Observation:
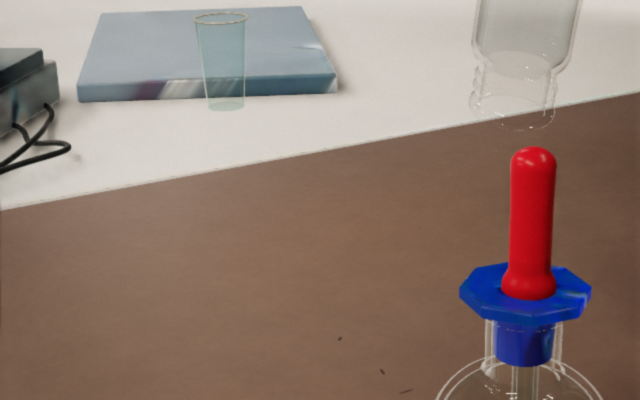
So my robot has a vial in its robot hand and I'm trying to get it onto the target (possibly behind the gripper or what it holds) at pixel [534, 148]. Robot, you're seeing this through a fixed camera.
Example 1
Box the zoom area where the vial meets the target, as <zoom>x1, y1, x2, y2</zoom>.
<zoom>420, 10, 610, 200</zoom>
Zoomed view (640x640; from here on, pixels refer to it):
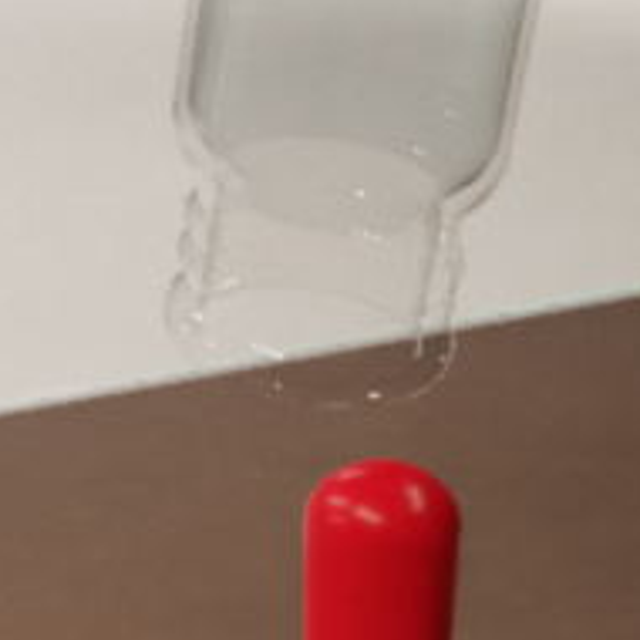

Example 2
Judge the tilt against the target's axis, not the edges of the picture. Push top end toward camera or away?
away

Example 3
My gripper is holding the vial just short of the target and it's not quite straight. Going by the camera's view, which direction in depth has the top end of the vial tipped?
Toward the camera

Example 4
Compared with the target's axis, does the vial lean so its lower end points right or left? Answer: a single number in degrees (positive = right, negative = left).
-7

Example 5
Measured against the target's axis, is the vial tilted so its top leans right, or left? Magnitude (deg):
7 degrees right

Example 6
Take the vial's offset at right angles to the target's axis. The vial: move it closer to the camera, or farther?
Farther
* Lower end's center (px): (304, 343)
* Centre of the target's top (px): (384, 465)
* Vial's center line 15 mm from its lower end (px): (334, 174)
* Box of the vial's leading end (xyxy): [160, 278, 449, 412]
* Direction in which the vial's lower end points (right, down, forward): [-0.07, 0.85, 0.53]
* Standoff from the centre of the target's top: 11.1 mm
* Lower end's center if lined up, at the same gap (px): (389, 335)
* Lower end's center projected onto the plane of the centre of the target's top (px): (300, 473)
